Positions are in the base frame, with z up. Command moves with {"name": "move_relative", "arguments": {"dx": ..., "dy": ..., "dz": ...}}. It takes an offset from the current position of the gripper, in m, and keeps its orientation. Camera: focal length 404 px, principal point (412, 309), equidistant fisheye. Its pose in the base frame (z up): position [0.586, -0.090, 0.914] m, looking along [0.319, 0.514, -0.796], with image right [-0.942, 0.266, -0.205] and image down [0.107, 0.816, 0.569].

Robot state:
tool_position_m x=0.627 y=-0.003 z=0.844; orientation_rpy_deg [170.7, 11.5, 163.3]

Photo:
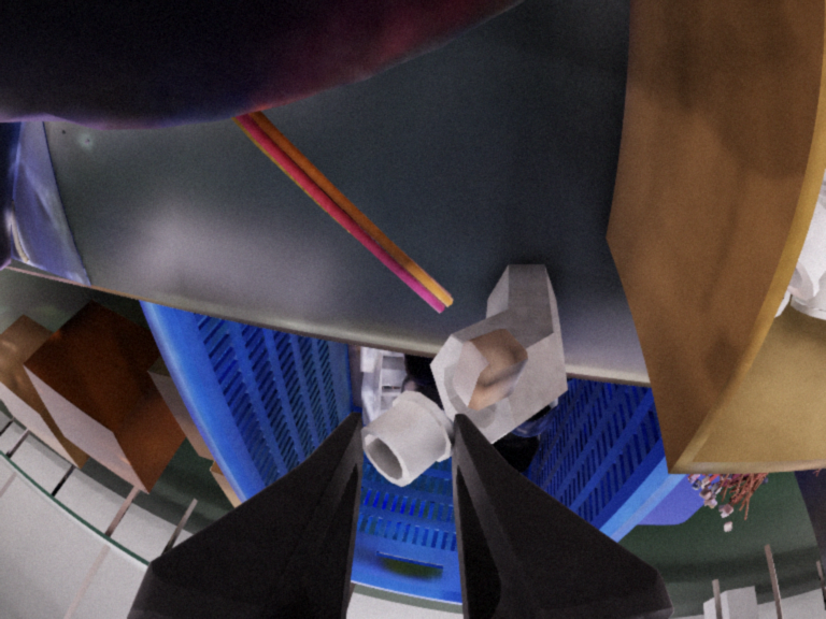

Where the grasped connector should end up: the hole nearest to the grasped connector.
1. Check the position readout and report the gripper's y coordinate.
-0.003
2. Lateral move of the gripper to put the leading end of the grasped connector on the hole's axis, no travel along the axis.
{"name": "move_relative", "arguments": {"dx": 0.001, "dy": -0.001, "dz": -0.001}}
